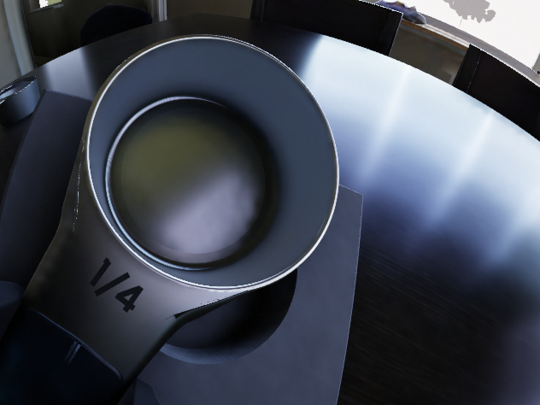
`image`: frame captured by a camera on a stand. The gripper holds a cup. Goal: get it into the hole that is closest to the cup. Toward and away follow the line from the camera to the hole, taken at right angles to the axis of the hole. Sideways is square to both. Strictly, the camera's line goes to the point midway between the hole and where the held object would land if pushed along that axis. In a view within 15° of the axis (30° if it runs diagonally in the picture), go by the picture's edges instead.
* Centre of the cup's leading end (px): [197, 176]
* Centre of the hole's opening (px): [215, 268]
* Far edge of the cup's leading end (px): [272, 154]
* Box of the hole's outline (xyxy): [116, 171, 296, 364]
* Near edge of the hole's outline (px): [125, 312]
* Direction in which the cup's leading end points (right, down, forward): [-0.52, 0.04, 0.85]
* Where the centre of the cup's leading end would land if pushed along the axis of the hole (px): [195, 178]
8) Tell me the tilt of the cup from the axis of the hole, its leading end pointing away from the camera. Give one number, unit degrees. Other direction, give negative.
0
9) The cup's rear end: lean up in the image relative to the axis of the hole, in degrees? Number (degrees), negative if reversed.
-1
